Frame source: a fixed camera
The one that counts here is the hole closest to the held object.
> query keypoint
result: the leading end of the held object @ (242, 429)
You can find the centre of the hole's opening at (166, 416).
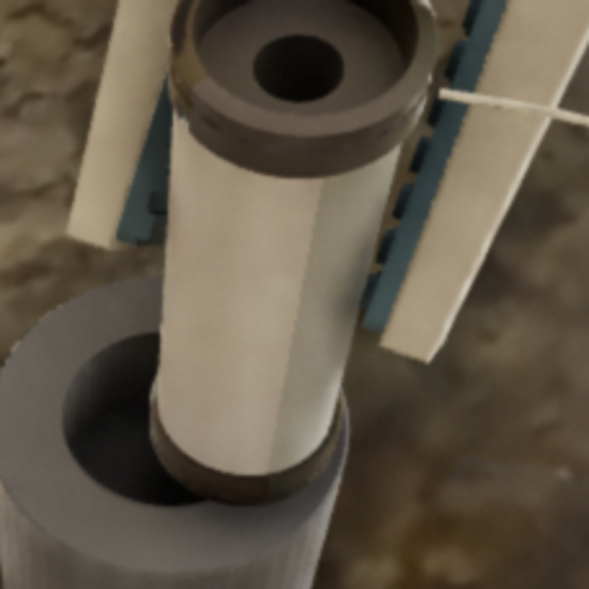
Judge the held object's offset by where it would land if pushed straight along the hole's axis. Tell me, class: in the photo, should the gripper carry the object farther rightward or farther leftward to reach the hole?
It should carry it farther leftward.
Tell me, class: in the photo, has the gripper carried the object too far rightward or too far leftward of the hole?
It has carried it too far rightward.
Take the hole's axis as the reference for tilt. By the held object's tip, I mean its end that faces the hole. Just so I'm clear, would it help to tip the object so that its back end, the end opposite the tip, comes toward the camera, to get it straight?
No
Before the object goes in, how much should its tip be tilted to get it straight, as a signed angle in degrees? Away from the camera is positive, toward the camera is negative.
-2°
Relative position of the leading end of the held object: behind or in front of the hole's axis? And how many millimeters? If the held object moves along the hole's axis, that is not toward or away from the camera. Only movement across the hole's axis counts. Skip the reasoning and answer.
In front, 0.8 mm
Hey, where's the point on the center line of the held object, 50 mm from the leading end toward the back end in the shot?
(293, 109)
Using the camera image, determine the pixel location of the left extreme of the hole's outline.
(62, 404)
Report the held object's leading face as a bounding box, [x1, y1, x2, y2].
[149, 352, 336, 509]
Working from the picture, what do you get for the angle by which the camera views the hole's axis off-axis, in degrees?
34 deg
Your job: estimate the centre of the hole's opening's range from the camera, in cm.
17.1 cm
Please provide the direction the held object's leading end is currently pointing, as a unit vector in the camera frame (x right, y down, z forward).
[0.07, 0.46, 0.88]
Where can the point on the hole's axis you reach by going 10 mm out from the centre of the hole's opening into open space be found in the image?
(171, 363)
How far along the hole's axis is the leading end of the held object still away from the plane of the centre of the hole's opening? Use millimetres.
0.3 mm
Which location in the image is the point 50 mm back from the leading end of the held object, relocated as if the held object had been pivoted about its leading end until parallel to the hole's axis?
(296, 93)
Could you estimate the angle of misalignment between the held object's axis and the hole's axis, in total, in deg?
2 deg
